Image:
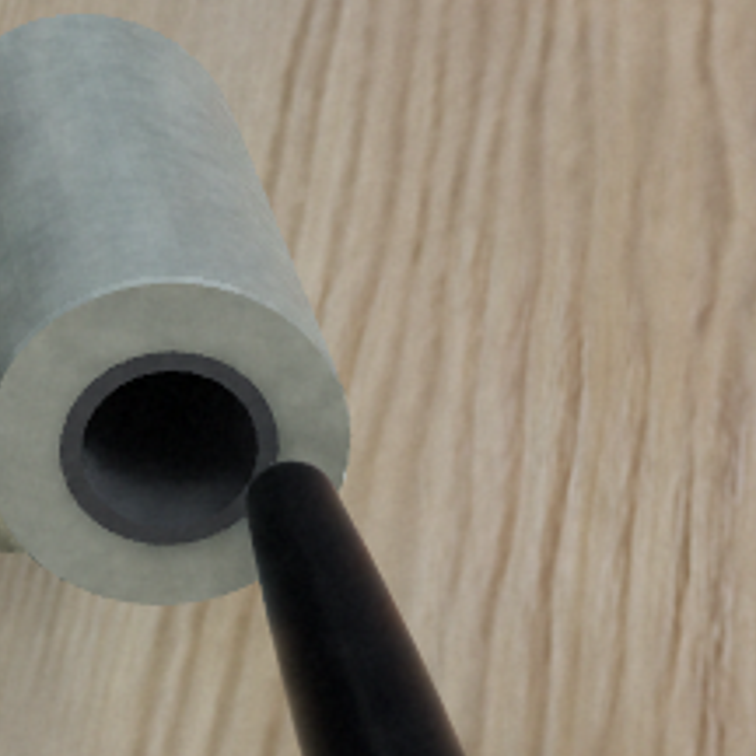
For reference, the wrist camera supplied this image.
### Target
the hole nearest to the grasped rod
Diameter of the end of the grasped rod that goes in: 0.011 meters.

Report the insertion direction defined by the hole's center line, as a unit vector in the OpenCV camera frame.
[-0.29, -0.62, 0.73]
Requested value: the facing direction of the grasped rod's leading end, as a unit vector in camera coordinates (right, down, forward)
[-0.30, -0.64, 0.71]
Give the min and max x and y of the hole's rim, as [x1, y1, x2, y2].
[81, 370, 258, 527]
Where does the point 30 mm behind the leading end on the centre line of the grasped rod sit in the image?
(359, 697)
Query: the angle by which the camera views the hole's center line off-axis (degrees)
29°
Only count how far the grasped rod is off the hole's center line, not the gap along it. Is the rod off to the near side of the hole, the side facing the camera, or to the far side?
near
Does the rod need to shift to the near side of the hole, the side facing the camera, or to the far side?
far
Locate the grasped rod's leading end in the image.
(285, 486)
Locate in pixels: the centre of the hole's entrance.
(170, 450)
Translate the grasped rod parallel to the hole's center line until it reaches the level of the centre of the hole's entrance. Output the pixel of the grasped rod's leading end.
(255, 399)
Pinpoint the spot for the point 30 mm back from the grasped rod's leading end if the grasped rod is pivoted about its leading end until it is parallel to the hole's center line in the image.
(356, 690)
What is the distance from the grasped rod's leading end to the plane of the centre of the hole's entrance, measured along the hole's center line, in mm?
15 mm
